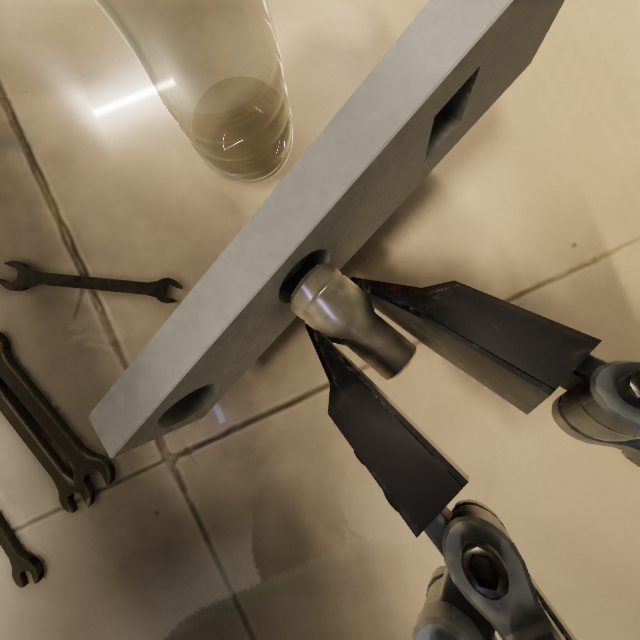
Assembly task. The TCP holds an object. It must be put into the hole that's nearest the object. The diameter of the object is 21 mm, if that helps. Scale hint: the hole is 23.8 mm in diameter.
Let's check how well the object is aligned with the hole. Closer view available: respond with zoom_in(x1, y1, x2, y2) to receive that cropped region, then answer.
zoom_in(230, 200, 440, 410)
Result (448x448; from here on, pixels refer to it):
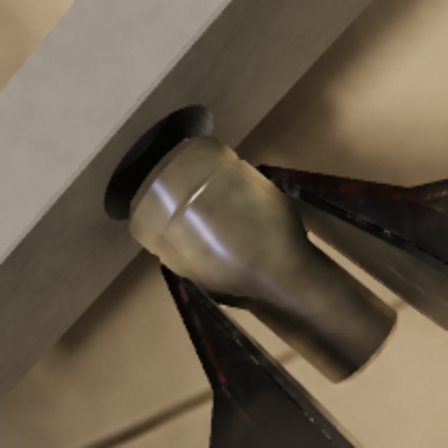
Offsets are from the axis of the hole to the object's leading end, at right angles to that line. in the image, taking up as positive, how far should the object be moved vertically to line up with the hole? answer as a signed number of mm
+1.2 mm
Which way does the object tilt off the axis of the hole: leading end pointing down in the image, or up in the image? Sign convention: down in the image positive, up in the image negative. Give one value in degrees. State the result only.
4
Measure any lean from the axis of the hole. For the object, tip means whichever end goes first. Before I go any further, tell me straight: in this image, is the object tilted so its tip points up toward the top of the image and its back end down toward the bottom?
No
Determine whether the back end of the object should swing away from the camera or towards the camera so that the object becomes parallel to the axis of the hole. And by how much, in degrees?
6 degrees towards
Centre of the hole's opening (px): (161, 166)
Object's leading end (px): (165, 180)
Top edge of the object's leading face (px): (204, 132)
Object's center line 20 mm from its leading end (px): (257, 257)
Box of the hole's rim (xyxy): [103, 104, 213, 220]
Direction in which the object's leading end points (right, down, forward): [-0.75, -0.65, 0.14]
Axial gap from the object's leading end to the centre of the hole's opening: 1.7 mm
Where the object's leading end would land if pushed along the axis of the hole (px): (158, 173)
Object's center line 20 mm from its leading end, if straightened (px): (250, 263)
